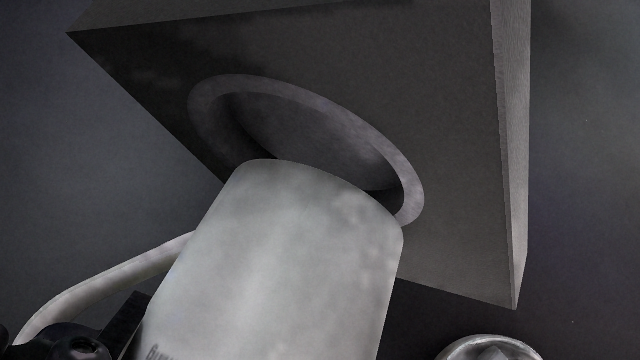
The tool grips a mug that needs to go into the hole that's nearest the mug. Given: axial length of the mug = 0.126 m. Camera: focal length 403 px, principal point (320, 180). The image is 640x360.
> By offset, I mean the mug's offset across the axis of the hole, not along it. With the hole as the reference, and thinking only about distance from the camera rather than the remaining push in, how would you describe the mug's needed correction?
Closer to the camera
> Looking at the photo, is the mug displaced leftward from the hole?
No
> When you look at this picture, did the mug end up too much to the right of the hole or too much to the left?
right
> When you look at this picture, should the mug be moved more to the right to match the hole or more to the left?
left
